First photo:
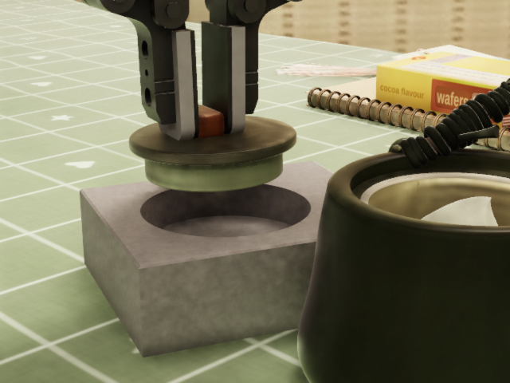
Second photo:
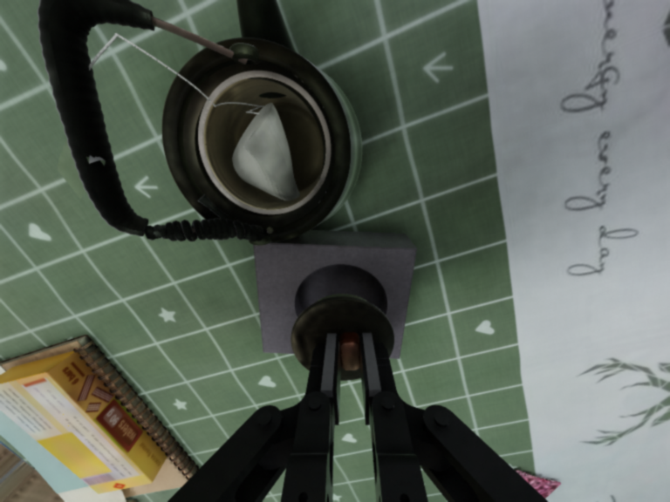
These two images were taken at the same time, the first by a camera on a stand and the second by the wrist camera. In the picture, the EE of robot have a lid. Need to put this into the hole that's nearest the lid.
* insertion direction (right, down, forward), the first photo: [0.01, 0.95, 0.31]
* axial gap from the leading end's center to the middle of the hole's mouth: 11.0 mm
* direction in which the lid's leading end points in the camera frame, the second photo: [0.02, -0.38, 0.92]
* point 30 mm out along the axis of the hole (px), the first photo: (224, 124)
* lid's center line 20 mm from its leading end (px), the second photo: (342, 351)
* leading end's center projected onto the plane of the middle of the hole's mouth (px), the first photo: (215, 201)
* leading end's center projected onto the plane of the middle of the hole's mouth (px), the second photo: (342, 316)
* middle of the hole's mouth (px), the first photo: (225, 207)
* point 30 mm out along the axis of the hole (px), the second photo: (340, 338)
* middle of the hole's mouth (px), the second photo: (340, 306)
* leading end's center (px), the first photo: (214, 172)
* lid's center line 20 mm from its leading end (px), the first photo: (212, 117)
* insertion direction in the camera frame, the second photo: [0.03, -0.36, 0.93]
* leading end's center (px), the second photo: (342, 327)
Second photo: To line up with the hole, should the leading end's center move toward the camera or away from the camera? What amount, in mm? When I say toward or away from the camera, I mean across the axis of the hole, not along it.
toward, 7.8 mm
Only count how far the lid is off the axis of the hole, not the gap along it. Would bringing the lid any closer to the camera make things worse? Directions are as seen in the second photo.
No
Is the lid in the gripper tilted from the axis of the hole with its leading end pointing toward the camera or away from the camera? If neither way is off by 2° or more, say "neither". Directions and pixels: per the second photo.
neither
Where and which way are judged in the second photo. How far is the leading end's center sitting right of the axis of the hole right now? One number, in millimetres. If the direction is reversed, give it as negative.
1.1
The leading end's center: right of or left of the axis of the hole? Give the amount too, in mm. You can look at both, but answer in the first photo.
left, 3.8 mm
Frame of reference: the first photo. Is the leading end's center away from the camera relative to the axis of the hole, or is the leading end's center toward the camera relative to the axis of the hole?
away
